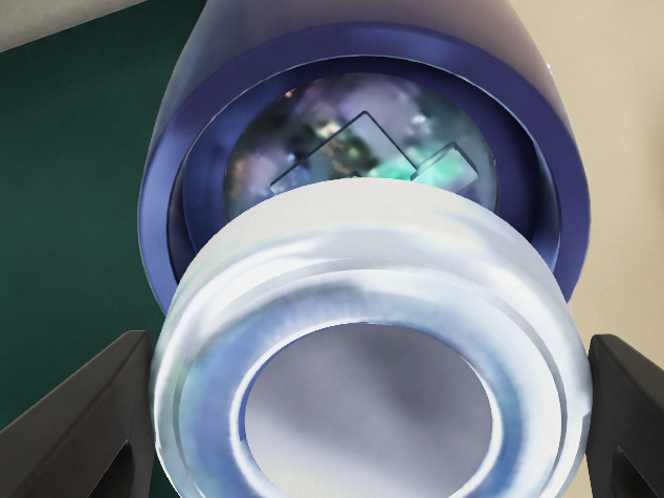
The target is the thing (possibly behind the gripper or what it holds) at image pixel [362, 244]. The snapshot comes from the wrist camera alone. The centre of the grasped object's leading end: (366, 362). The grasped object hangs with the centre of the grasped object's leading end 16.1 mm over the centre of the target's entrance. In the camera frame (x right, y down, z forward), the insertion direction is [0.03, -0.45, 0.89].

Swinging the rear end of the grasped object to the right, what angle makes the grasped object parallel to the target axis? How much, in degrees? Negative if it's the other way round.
1
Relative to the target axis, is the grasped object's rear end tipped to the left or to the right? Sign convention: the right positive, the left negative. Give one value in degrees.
-1
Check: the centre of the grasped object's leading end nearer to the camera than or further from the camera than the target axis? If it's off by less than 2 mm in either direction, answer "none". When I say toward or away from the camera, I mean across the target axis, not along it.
Further
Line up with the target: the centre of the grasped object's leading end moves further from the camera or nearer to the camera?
Nearer
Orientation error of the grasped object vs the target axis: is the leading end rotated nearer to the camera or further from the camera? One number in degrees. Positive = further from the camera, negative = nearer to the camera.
2
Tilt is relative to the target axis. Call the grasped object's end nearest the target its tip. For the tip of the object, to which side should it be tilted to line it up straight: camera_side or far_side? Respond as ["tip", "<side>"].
["tip", "camera_side"]
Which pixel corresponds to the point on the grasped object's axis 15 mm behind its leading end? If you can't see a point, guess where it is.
(367, 431)
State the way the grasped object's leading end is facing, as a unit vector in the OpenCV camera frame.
[0.04, -0.42, 0.90]
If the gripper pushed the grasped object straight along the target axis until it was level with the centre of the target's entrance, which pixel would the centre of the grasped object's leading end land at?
(363, 301)
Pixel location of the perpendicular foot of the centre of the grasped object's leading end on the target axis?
(364, 301)
